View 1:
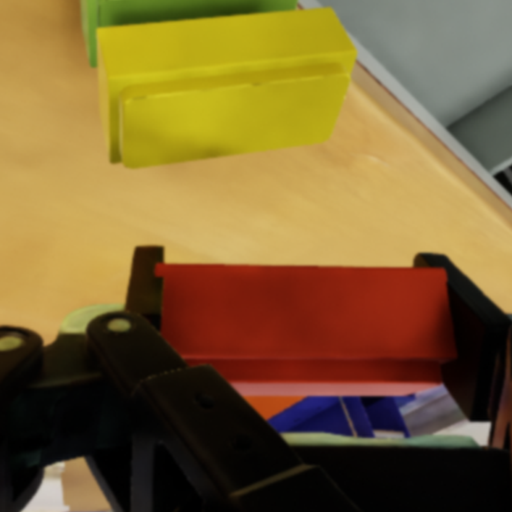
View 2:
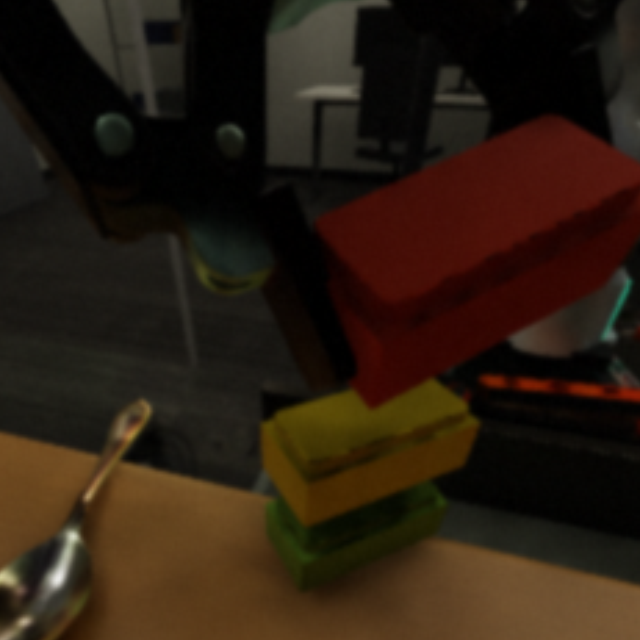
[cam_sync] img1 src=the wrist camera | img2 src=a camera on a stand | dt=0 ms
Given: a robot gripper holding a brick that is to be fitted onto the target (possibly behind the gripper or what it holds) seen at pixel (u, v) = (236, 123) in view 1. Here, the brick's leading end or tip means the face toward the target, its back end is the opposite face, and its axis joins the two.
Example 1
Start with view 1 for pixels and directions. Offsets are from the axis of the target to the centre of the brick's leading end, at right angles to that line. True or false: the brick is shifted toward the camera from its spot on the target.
False

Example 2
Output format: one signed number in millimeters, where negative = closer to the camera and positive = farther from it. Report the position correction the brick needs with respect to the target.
-15.6

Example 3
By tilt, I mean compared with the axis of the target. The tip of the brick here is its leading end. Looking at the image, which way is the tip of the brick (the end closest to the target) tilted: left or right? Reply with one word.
right

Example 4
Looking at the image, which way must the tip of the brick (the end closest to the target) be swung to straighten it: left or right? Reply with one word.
left

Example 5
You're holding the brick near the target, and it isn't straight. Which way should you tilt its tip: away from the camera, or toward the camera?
away

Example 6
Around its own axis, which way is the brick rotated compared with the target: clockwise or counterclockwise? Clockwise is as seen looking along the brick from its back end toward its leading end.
counterclockwise
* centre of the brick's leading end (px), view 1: (288, 283)
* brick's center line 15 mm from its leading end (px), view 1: (292, 348)
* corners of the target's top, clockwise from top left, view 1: (121, 99), (355, 72), (330, 143), (121, 171)
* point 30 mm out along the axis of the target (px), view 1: (272, 218)
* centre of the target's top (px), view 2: (372, 410)
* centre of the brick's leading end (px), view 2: (447, 302)
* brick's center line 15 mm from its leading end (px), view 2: (466, 242)
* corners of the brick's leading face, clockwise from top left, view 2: (294, 317), (509, 213), (606, 286), (370, 412)
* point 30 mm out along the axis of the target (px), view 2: (388, 316)
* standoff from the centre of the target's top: 38.9 mm
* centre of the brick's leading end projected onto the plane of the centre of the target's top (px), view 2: (412, 434)
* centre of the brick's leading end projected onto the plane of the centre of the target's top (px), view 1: (242, 159)

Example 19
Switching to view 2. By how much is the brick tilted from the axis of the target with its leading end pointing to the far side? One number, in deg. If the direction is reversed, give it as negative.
+19.4

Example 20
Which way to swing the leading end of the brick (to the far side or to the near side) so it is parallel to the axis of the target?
near side
